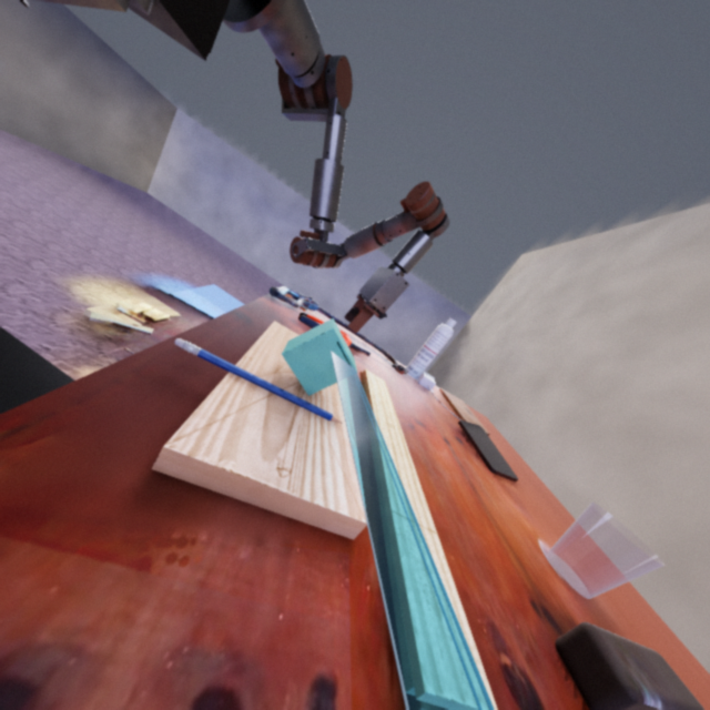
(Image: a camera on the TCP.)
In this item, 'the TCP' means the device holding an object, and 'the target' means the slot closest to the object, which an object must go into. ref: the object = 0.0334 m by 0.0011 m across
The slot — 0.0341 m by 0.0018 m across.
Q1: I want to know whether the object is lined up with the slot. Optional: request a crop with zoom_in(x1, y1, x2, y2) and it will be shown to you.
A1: zoom_in(280, 310, 410, 440)
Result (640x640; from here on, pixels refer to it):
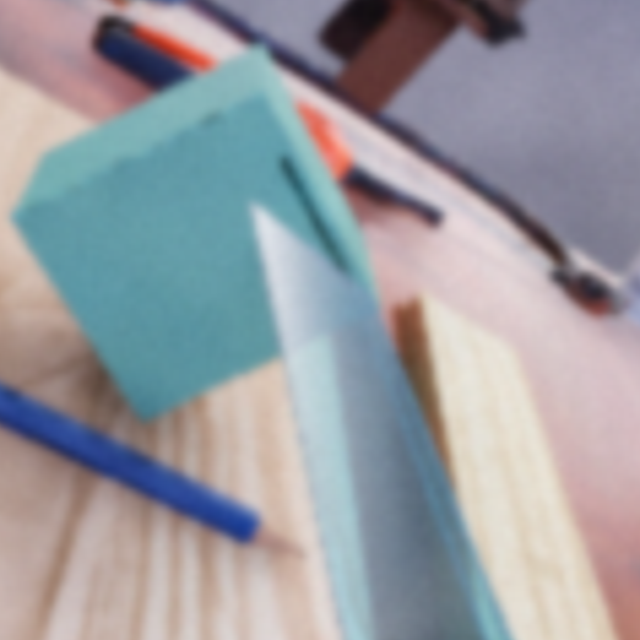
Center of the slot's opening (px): (318, 224)
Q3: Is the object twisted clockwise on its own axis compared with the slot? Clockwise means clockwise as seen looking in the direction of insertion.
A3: No
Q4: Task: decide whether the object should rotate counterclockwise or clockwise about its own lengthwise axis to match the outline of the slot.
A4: Clockwise
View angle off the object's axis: 23°
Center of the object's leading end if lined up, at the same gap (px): (322, 250)
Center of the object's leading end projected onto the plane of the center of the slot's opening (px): (308, 224)
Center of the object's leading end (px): (311, 250)
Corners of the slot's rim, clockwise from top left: (279, 160), (286, 156), (356, 286), (349, 289)
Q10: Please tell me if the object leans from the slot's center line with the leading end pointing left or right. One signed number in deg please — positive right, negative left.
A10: -4
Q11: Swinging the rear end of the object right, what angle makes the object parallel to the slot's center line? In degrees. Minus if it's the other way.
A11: -4
